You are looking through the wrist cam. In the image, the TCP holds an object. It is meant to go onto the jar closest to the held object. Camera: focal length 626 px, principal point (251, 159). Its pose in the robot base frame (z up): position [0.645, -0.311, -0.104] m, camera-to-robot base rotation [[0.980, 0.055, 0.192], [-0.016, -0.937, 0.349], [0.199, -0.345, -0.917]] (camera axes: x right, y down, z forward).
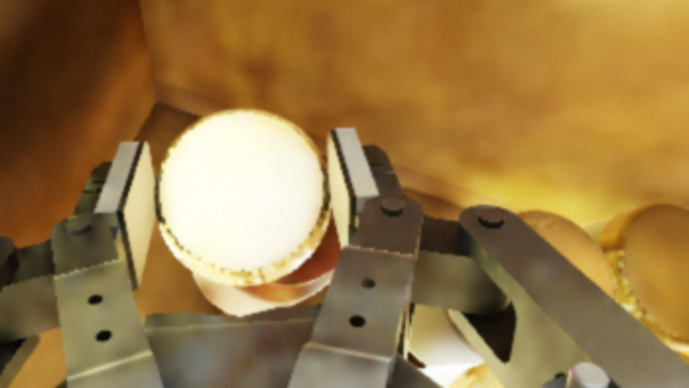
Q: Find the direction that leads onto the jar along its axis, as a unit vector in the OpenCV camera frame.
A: [-0.20, 0.34, 0.92]

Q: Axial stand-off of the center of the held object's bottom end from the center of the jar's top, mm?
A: 8 mm

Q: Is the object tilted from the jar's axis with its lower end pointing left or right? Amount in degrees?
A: 13.7° right

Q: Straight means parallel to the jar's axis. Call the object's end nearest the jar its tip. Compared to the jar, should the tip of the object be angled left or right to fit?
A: Left.

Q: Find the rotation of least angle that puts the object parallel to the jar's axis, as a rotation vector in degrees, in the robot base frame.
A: [0, 14, 0]

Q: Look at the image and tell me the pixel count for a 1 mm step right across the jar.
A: 3.1

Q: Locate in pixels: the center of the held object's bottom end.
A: (243, 198)

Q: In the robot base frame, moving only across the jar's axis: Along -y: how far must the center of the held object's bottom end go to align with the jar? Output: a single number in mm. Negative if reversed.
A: 0

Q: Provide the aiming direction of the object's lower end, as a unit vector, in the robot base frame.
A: [0.24, -0.01, -0.97]

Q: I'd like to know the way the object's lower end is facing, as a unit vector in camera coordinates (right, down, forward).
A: [0.04, 0.35, 0.93]

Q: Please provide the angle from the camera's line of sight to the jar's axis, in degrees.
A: 22.2

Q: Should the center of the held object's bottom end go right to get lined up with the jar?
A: yes

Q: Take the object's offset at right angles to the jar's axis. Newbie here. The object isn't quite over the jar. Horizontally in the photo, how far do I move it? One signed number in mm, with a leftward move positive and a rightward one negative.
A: -18 mm

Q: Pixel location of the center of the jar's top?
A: (294, 209)

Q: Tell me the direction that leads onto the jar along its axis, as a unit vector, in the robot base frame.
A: [0.00, 0.00, -1.00]

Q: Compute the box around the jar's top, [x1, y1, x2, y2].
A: [226, 145, 360, 278]

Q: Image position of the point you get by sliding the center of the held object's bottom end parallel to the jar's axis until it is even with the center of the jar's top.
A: (238, 206)
